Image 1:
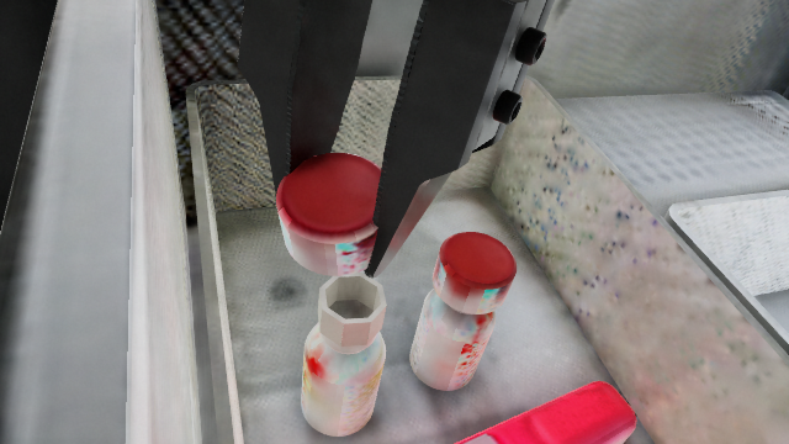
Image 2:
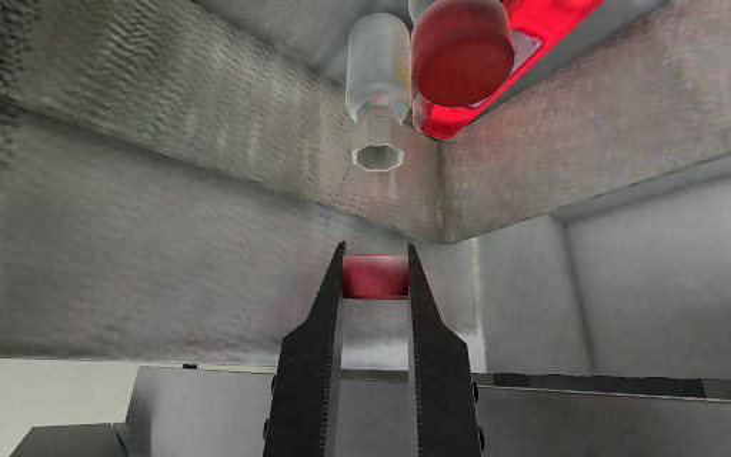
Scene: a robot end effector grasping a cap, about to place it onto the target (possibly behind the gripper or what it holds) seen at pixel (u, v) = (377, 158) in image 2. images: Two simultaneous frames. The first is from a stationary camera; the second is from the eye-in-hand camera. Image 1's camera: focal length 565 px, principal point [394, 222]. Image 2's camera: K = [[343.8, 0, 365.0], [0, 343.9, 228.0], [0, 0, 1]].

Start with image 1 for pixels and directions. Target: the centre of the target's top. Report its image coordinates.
[352, 296]
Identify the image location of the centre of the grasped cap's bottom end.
[338, 231]
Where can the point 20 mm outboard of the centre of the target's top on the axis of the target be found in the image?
[360, 242]
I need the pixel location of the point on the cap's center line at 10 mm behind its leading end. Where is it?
[336, 201]
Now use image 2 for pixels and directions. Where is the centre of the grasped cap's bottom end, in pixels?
[376, 257]
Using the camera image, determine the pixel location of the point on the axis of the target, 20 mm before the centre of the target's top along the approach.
[376, 213]
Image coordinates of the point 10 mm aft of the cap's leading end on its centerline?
[375, 289]
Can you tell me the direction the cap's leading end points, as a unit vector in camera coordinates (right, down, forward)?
[0.01, -0.98, 0.18]
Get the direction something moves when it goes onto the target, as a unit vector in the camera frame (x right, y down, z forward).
[0.03, -0.92, 0.38]
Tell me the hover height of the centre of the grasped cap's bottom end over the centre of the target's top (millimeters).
30.8 mm
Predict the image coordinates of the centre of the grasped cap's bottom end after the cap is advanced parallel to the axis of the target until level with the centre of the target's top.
[377, 174]
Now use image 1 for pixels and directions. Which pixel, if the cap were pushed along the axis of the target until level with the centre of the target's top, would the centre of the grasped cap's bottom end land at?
[329, 320]
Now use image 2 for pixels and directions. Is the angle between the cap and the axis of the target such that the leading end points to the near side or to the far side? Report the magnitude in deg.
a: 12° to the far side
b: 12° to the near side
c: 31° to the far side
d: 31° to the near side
b
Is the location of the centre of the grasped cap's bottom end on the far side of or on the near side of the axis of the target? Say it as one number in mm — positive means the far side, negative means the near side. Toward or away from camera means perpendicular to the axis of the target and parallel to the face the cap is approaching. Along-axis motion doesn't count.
9.9
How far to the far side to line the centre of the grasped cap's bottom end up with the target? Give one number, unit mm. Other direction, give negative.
-9.9
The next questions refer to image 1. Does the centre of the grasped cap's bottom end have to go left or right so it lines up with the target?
Right
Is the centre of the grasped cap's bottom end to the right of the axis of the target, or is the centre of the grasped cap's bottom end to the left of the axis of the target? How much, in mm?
Left, 5.2 mm
